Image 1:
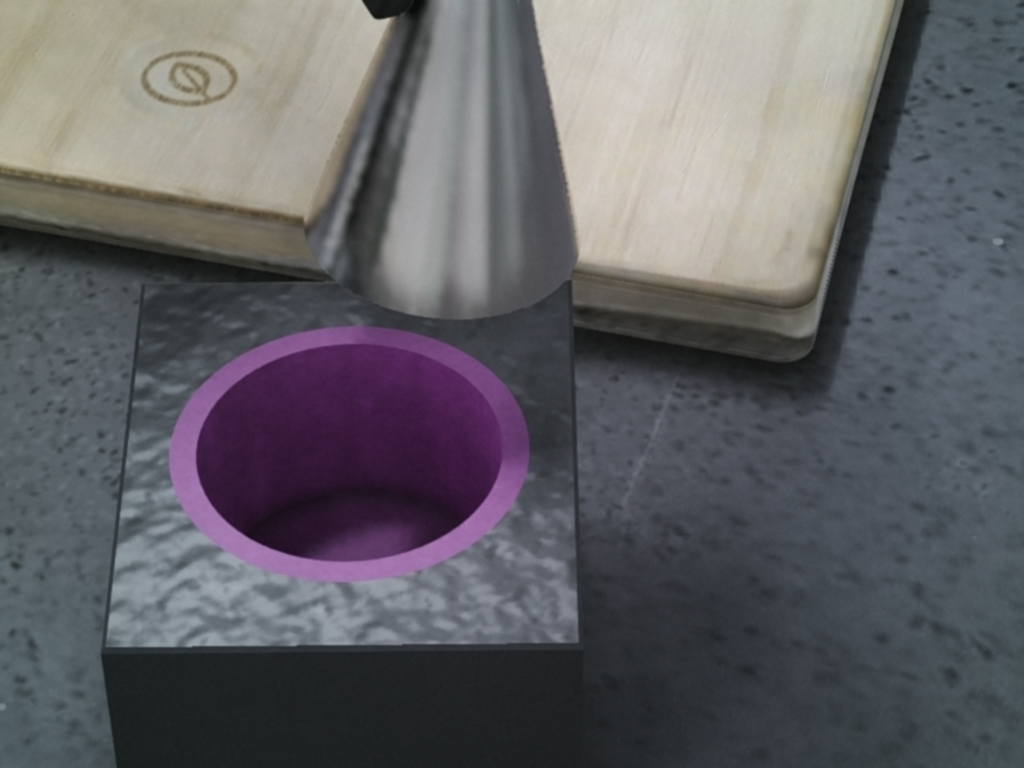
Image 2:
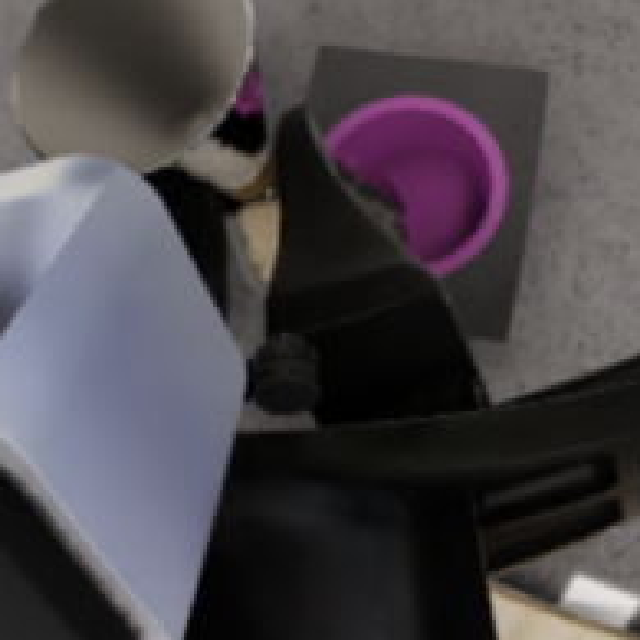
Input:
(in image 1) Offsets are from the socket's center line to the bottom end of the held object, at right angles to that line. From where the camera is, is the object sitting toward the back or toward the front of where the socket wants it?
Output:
back
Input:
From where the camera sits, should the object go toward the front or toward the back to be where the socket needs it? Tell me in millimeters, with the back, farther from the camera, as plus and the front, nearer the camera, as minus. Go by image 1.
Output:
-25.7 mm
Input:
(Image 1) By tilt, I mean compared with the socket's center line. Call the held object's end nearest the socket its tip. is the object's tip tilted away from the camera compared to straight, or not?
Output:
no
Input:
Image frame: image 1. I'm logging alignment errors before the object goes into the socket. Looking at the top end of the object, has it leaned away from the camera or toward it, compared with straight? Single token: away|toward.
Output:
away
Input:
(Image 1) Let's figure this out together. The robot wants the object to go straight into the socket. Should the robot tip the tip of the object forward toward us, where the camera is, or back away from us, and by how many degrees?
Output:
Back away from us, 3 degrees.
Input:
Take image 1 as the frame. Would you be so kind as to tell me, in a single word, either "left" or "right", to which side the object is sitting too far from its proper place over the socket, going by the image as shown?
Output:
right
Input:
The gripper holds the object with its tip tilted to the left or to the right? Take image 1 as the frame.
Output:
The tip is tilted to the left.
